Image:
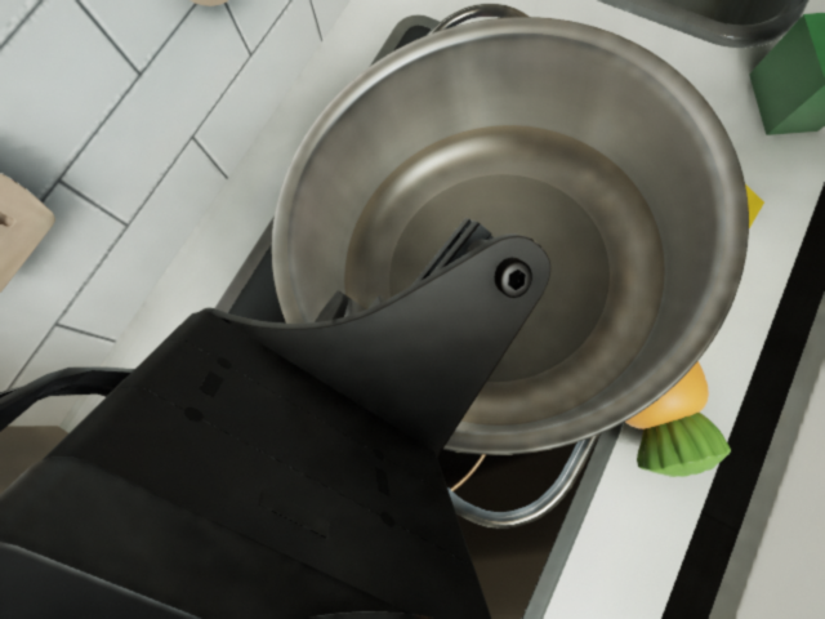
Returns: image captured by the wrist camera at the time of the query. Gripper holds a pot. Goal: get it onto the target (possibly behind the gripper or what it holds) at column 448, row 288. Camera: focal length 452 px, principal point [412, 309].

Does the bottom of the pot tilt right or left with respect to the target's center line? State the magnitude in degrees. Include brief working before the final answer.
Bottom at [493, 273]
50 mm back along its center line: [483, 215]
If it were straight, that would be at [517, 213]
The difference has a component of 32.6 px left
At about 3.78 px/mm, that's 32.6 / 3.78 = 8.6 mm
Its top leans asin(8.6 / 50) = 10° that way, so its bottom points right
So: Right, 10°
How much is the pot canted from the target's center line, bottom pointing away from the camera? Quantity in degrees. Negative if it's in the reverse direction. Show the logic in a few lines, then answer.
Bottom at [493, 273]
50 mm back along its center line: [483, 215]
If it were straight, that would be at [517, 213]
The difference has a component of 8.1 px towards the camera
At about 3.45 px/mm, that's 8.1 / 3.45 = 2.3 mm
Its top leans asin(2.3 / 50) = 3° that way, so its bottom points away from the camera
So: 3
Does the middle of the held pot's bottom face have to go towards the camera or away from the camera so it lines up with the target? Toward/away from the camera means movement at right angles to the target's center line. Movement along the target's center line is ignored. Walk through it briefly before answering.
Bottom at [493, 273], target at [448, 288]
Gap along the axis ≈ 48.1 mm
Pushed straight on, it lands at [480, 305]
Its miss has a component of 8.7 px towards the camera
Scale that way ≈ 2.01 px/mm
Offset = 8.7 / 2.01 = 4.3 mm
So: Away
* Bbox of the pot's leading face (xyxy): [370, 157, 633, 404]
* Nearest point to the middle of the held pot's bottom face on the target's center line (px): [451, 252]
